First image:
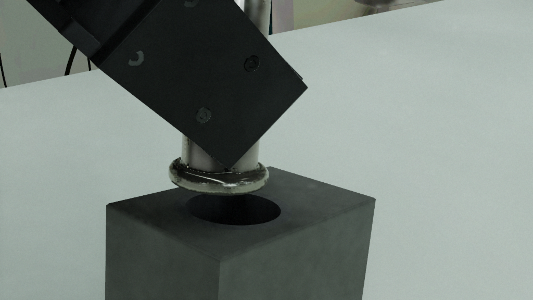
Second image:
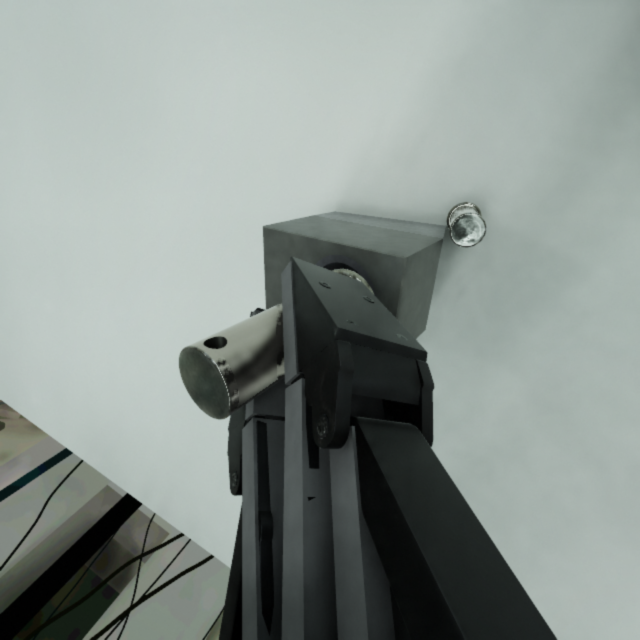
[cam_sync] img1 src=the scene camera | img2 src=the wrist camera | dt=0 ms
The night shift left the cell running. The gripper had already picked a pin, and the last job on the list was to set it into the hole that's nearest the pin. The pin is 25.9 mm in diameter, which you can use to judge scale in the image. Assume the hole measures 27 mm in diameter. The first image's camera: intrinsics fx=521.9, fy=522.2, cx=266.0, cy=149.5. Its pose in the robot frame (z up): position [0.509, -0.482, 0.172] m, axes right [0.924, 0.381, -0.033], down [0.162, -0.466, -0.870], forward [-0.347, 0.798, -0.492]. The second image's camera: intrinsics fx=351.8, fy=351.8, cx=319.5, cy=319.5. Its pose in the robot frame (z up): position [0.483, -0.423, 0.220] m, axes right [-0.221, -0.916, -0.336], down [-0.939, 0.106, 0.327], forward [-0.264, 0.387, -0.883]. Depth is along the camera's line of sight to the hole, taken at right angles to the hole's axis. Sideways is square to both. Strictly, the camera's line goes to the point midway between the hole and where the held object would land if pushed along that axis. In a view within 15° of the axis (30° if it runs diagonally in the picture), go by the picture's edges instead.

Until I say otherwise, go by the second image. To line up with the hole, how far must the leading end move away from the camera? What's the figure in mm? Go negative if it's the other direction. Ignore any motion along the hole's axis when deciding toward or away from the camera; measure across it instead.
9.6

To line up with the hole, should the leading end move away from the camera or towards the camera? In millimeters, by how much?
away, 9.6 mm

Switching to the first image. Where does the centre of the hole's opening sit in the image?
(233, 207)

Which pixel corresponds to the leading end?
(218, 181)

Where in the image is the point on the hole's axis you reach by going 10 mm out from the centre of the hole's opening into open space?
(235, 173)

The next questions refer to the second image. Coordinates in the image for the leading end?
(347, 301)

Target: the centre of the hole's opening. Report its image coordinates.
(340, 294)

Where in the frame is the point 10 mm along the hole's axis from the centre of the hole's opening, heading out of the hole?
(326, 302)

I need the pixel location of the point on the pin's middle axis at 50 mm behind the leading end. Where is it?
(247, 358)

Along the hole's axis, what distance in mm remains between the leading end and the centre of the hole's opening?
10.2 mm

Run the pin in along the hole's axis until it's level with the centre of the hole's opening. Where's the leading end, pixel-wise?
(361, 293)

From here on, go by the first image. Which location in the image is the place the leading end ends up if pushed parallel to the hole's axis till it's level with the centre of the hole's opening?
(216, 218)
